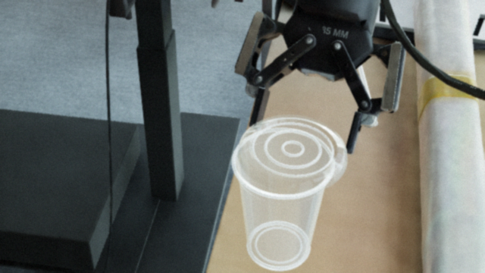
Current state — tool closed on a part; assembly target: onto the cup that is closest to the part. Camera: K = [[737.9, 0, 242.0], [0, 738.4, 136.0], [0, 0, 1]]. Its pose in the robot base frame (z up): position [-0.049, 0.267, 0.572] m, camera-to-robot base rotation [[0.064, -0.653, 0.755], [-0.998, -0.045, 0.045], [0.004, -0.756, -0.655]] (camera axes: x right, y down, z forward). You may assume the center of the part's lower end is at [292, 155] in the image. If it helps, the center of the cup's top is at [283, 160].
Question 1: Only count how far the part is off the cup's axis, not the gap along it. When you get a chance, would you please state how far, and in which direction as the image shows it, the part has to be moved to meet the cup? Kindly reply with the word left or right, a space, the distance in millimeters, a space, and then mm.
left 7.7 mm
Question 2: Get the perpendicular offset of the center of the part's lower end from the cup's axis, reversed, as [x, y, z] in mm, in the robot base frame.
[8.2, 7.5, 0.0]
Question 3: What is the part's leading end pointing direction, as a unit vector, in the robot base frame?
[-0.01, 0.02, -1.00]
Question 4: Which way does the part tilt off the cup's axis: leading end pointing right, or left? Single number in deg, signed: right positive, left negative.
-1.3
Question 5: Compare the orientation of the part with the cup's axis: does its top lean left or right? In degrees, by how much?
right, 1.3°
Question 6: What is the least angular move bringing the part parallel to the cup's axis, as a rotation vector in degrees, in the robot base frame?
[-1, -1, 0]
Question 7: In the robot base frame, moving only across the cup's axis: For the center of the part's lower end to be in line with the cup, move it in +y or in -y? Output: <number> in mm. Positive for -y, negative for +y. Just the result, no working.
-7.5
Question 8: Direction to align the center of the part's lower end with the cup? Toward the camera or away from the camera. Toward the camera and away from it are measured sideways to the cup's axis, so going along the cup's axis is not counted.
away
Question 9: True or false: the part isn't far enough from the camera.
True
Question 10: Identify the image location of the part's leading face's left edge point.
[237, 151]
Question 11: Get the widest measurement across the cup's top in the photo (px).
103 px
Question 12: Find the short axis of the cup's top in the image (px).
70 px
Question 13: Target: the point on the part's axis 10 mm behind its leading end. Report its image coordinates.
[293, 147]
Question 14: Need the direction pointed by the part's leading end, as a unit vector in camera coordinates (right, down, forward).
[-0.03, 0.76, 0.64]
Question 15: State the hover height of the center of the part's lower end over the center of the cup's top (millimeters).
13.6 mm
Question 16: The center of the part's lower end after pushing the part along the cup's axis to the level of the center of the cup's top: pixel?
[291, 166]
